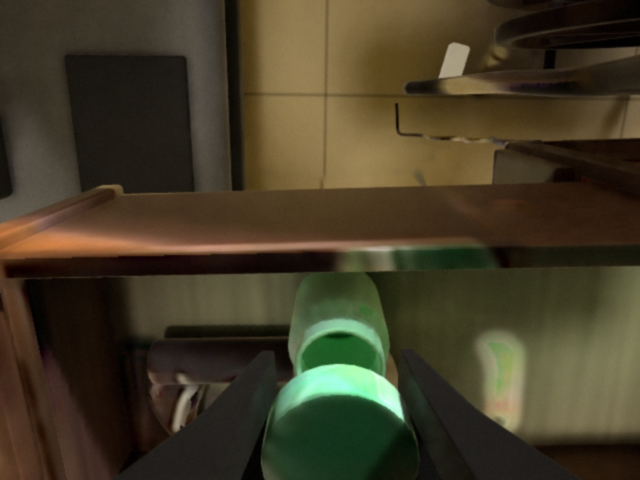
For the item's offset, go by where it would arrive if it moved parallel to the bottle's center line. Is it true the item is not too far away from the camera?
Yes
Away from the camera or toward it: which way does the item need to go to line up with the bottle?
away
